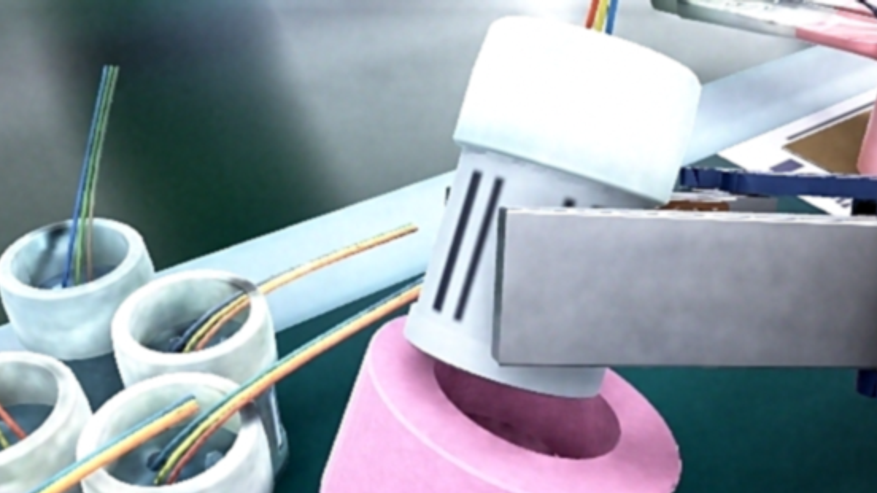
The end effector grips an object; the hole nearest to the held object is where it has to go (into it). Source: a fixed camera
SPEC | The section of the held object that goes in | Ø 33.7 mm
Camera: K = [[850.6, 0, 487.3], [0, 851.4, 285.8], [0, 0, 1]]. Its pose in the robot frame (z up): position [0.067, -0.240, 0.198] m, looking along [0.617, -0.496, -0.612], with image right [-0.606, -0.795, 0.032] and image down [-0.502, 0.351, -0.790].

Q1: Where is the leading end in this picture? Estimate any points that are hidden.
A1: (500, 362)

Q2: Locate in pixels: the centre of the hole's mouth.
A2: (528, 394)

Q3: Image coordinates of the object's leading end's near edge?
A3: (485, 381)

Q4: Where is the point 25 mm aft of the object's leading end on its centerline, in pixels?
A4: (545, 218)

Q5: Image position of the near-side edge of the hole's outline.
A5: (509, 442)

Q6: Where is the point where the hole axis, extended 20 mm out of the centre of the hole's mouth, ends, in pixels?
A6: (572, 295)

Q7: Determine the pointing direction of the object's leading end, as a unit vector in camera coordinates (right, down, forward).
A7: [-0.29, 0.95, 0.11]

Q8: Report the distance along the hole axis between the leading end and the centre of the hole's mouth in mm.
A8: 5 mm

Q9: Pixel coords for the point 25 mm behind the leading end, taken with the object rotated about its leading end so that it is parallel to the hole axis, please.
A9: (556, 229)

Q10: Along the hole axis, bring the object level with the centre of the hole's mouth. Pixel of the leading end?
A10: (488, 389)

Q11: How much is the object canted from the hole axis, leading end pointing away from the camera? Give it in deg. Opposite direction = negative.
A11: -14

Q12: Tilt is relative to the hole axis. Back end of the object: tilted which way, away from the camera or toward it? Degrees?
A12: Away from the camera, 14°

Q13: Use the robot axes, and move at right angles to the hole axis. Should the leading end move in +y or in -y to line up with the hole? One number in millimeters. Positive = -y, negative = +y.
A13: 7

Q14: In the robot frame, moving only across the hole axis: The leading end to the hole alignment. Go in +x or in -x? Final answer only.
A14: -x

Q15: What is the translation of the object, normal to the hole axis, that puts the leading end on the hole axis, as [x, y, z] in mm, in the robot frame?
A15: [-2.7, -6.7, -2.9]

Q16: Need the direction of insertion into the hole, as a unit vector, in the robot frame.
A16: [0.00, 0.40, -0.92]

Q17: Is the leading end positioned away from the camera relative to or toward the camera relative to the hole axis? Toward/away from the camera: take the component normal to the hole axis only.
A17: Toward

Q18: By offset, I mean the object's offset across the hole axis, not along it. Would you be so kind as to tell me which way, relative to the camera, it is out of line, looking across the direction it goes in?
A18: Toward the camera

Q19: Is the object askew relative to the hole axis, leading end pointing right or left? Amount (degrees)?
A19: Right, 6 deg

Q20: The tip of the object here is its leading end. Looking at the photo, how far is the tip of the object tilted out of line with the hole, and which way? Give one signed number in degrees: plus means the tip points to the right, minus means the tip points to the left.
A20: 6°
